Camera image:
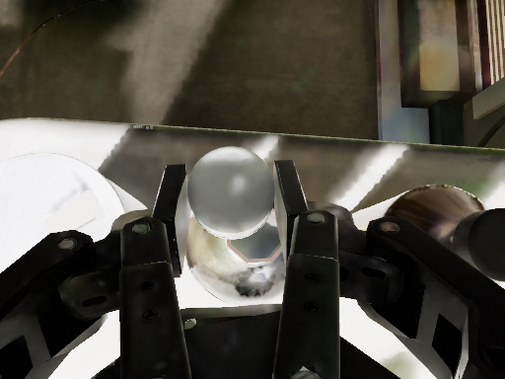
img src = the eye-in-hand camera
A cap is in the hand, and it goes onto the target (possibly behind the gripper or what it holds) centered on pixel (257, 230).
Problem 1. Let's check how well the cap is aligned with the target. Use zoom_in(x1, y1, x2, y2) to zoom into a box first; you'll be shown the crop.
zoom_in(130, 60, 360, 290)
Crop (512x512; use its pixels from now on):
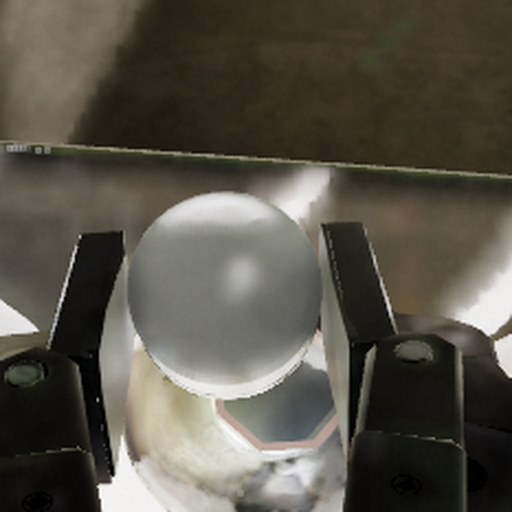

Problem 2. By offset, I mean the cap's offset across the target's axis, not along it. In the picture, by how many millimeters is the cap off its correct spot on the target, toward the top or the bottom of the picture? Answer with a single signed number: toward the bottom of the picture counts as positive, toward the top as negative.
-11.8 mm

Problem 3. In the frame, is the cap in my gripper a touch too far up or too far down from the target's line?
up

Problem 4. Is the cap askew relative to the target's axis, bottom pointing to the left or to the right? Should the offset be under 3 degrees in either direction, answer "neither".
neither
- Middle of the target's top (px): (283, 380)
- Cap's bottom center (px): (227, 306)
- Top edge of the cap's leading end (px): (228, 216)
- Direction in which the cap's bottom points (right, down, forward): [-0.04, 0.16, 0.99]
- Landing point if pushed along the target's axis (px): (226, 311)
